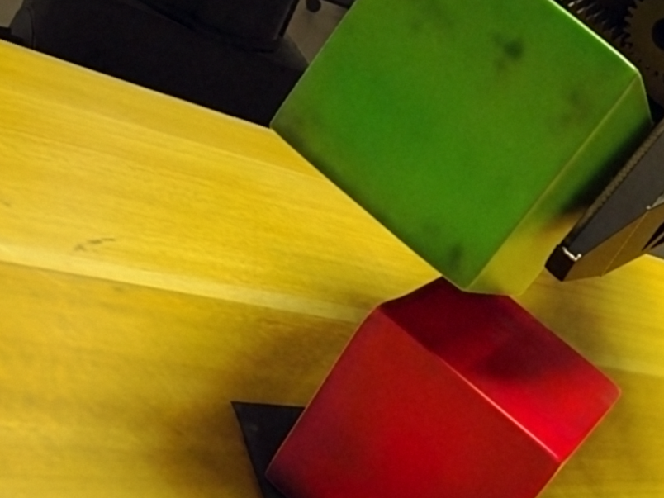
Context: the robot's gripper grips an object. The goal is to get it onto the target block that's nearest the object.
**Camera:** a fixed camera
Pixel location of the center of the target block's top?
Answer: (511, 349)

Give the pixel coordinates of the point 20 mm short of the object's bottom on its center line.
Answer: (479, 125)

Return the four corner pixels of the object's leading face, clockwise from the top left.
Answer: (263, 126), (365, 168), (519, 298), (461, 294)

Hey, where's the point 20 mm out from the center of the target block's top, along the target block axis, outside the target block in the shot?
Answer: (577, 259)

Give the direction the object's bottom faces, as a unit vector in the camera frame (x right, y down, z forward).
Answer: [-0.62, 0.76, 0.17]

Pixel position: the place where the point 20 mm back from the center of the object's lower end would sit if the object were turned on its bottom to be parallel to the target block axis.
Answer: (468, 121)

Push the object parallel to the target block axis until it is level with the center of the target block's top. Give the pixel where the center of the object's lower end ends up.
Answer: (383, 258)

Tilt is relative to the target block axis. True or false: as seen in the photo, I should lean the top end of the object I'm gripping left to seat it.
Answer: True

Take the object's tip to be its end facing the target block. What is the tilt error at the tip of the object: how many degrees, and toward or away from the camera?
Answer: 15° toward the camera

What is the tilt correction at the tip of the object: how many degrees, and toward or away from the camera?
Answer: 15° away from the camera

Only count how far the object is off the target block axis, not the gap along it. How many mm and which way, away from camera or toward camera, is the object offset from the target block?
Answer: 1.4 mm away from the camera.

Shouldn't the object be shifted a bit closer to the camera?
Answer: Yes

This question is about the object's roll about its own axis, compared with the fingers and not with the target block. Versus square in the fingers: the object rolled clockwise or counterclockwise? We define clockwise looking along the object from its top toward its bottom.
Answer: Clockwise

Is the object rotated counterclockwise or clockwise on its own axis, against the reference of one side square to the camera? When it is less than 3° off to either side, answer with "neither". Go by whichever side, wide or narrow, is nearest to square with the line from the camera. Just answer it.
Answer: Clockwise
